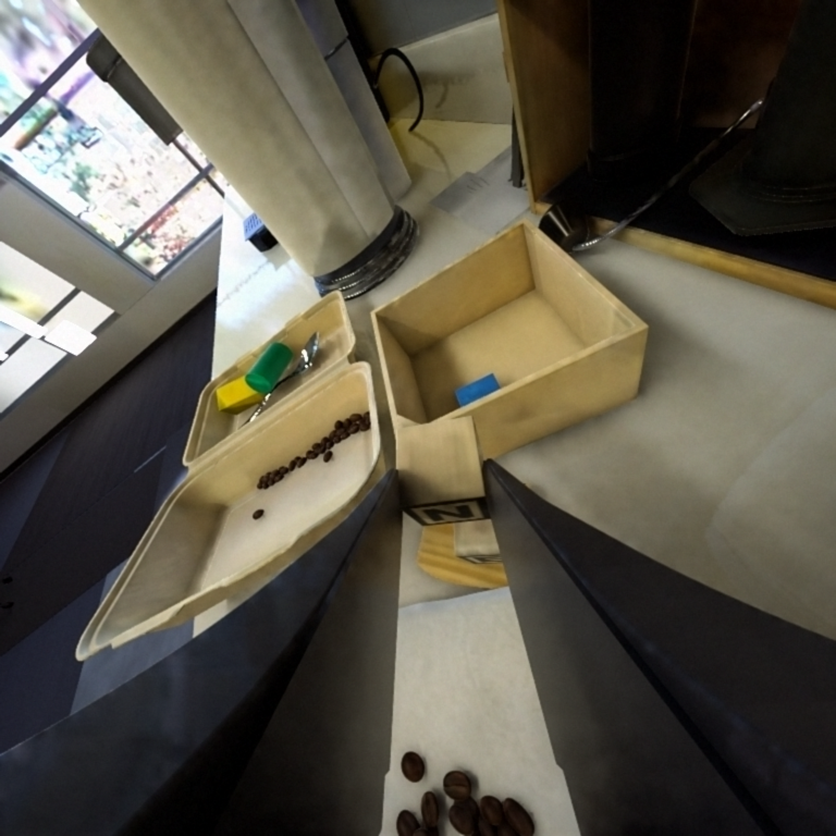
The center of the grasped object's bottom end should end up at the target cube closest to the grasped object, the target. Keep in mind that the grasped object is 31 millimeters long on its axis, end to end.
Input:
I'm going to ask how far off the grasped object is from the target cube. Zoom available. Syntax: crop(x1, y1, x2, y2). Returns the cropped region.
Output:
crop(350, 420, 530, 600)
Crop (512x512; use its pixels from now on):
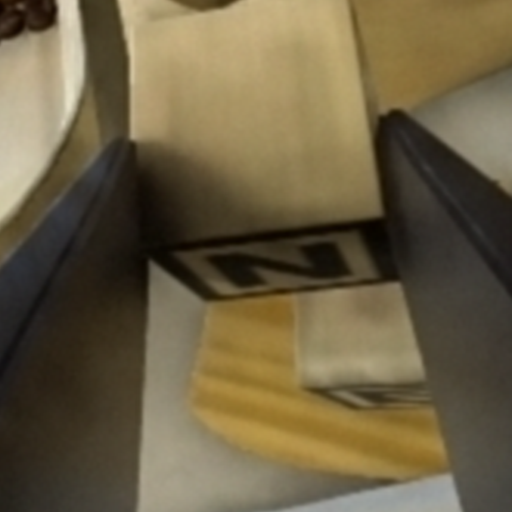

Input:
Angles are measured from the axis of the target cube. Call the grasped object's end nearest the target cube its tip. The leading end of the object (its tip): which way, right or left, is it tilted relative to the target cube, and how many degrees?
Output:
Left, 10.9°

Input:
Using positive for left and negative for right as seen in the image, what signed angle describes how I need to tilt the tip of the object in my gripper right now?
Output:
-10.9°

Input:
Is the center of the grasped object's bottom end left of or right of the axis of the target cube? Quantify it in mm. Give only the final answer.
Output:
1.1 mm left

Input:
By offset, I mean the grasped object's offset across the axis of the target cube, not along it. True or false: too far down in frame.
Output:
False

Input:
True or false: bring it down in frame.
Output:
True

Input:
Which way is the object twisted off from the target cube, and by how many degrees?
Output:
Counterclockwise, 3.4°

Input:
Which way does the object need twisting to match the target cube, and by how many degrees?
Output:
Clockwise, 3.4°

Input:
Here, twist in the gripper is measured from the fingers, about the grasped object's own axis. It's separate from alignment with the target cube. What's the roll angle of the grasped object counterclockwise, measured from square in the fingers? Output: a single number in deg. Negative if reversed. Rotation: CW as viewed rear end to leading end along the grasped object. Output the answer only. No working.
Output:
-0.9

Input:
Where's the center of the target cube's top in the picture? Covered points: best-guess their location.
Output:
[371, 293]

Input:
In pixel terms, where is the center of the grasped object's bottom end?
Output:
[292, 191]

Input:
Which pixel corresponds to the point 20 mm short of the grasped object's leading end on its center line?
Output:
[265, 142]

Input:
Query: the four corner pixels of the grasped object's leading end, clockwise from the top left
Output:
[194, 113], [375, 85], [409, 282], [203, 304]

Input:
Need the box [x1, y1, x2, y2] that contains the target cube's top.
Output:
[288, 199, 471, 389]

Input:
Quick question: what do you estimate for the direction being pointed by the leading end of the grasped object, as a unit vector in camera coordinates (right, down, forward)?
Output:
[0.27, 0.50, 0.82]

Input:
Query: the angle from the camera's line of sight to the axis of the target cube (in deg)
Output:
19.9

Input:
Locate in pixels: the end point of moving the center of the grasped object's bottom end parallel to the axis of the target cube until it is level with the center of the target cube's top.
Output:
[360, 247]

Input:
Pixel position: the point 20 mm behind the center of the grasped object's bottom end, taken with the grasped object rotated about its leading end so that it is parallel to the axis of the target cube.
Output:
[237, 144]

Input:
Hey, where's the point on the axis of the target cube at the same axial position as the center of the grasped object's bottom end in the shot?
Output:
[303, 243]

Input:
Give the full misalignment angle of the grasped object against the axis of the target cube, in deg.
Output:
10.9
